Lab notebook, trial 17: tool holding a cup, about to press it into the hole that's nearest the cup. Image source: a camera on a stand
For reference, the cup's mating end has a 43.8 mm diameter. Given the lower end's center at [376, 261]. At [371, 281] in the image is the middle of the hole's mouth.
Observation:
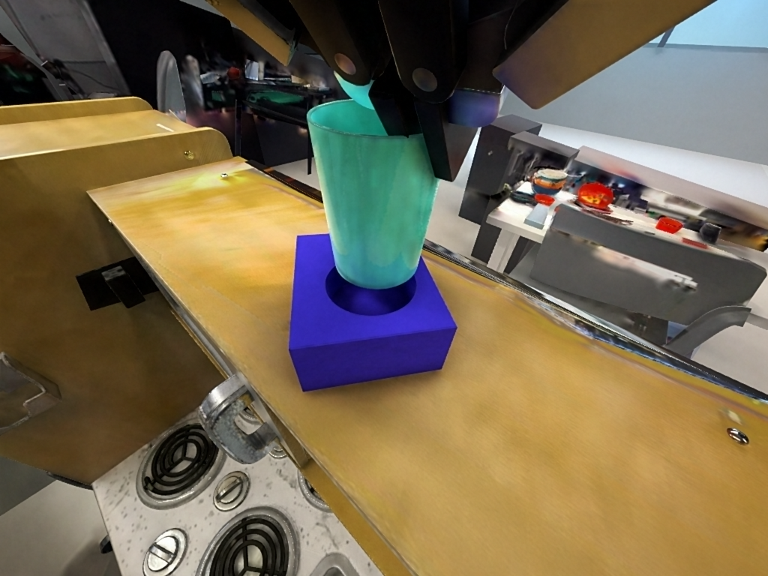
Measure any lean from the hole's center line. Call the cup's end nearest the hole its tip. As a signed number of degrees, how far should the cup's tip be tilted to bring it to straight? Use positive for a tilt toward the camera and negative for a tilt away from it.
+2°
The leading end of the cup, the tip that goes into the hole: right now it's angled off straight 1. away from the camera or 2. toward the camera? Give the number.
1
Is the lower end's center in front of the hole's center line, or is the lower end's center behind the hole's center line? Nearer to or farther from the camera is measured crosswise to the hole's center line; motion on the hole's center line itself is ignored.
behind
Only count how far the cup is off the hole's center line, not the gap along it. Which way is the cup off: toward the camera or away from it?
Away from the camera, 6.5 mm.
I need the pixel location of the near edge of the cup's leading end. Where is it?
[376, 290]
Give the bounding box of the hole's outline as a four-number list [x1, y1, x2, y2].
[325, 255, 416, 315]
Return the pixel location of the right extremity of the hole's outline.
[416, 282]
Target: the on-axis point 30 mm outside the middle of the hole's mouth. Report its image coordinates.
[372, 230]
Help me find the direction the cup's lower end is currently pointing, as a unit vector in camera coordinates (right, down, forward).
[-0.03, 0.71, 0.71]
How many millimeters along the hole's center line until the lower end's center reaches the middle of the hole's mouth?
8.0 mm
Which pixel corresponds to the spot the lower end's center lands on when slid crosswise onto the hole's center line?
[371, 269]
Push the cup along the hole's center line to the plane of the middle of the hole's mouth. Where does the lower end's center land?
[376, 273]
